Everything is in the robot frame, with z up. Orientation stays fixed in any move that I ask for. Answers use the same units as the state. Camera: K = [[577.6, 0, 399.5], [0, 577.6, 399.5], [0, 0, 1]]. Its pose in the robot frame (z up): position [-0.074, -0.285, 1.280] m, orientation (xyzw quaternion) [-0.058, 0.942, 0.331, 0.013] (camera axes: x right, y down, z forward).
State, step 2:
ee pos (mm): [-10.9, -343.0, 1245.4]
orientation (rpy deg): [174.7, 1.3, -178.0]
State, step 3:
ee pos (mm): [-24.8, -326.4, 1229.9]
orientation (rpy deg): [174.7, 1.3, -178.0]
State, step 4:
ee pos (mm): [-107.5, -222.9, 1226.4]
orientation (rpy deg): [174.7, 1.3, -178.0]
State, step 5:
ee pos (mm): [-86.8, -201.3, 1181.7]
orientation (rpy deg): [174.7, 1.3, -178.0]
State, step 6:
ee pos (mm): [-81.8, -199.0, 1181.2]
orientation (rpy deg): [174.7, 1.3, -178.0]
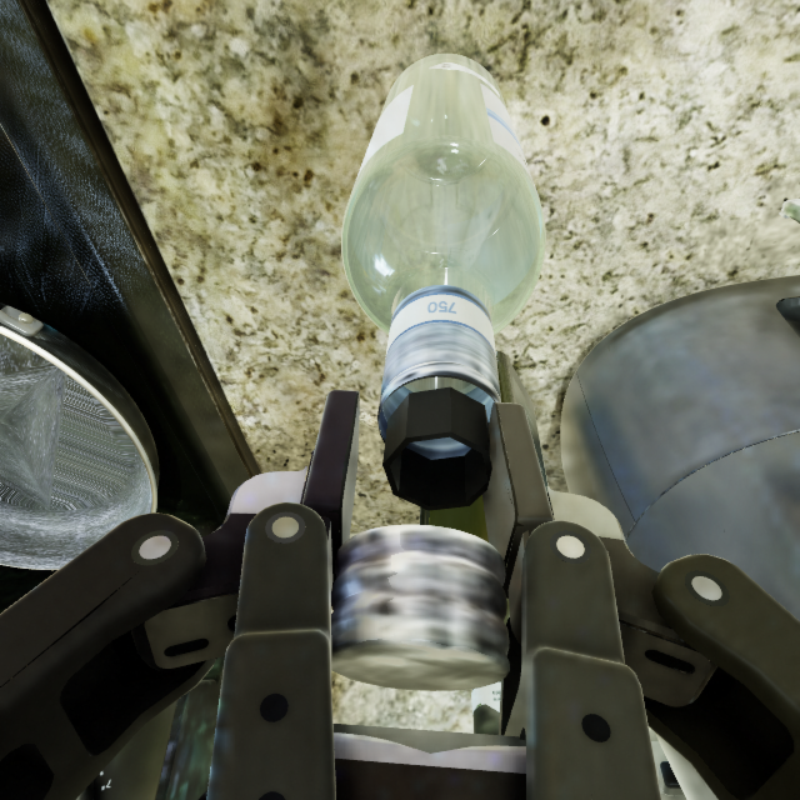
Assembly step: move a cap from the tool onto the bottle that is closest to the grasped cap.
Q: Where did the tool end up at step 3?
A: [-24.8, -326.4, 1229.9]
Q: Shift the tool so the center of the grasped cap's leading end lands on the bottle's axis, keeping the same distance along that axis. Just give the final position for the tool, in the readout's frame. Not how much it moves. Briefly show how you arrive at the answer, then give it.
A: Now at [-81.8, -199.0, 1181.2]
Move by [-3.6, 2.7, 0.0]
x: -81.8 - 3.6 = -85.4
y: -199.0 + 2.7 = -196.3
z: 1181.2 + 0.0 = 1181.2
=> [-85.4, -196.3, 1181.2]
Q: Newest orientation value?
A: [174.7, 1.3, -178.0]
